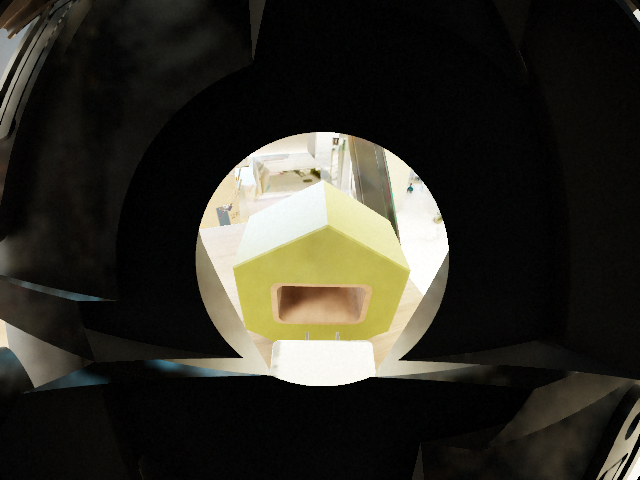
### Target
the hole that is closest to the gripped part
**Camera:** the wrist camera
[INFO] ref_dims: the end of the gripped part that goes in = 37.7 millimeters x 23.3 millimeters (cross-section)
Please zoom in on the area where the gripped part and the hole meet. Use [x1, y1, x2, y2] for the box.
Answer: [230, 260, 390, 420]
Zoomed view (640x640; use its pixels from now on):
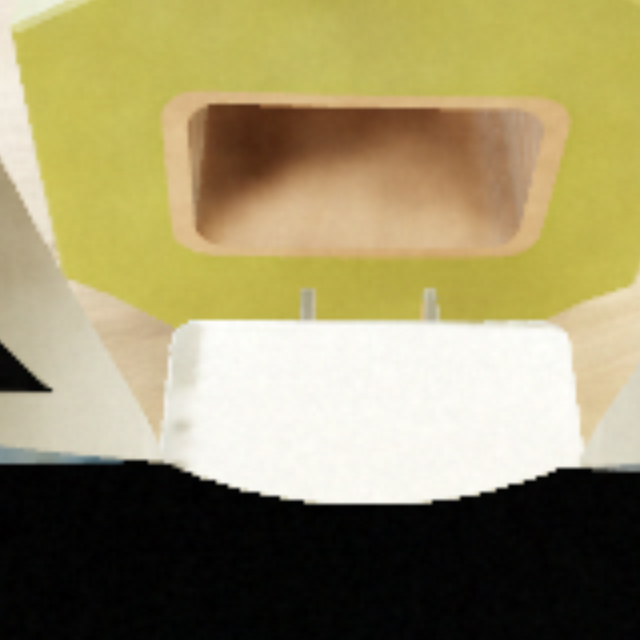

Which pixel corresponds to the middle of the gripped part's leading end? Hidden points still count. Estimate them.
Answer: (368, 302)

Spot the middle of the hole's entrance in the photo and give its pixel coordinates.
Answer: (362, 183)

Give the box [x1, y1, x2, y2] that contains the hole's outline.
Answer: [184, 101, 549, 249]

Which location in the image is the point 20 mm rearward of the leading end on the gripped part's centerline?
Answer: (370, 475)

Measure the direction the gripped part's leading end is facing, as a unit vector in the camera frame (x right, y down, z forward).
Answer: [-0.01, -0.63, 0.78]

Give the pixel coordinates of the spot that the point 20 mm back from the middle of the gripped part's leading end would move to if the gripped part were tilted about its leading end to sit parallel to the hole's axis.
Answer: (375, 470)

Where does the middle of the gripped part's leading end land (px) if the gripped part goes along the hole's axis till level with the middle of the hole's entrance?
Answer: (363, 185)

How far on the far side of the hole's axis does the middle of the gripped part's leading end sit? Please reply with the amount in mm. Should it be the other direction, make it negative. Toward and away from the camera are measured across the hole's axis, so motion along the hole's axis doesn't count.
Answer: 0

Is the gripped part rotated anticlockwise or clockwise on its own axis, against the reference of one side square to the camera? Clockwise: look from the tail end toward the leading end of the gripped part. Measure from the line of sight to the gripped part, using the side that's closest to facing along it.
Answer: clockwise

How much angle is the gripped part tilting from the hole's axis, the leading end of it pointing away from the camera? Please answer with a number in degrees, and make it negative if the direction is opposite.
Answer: -4
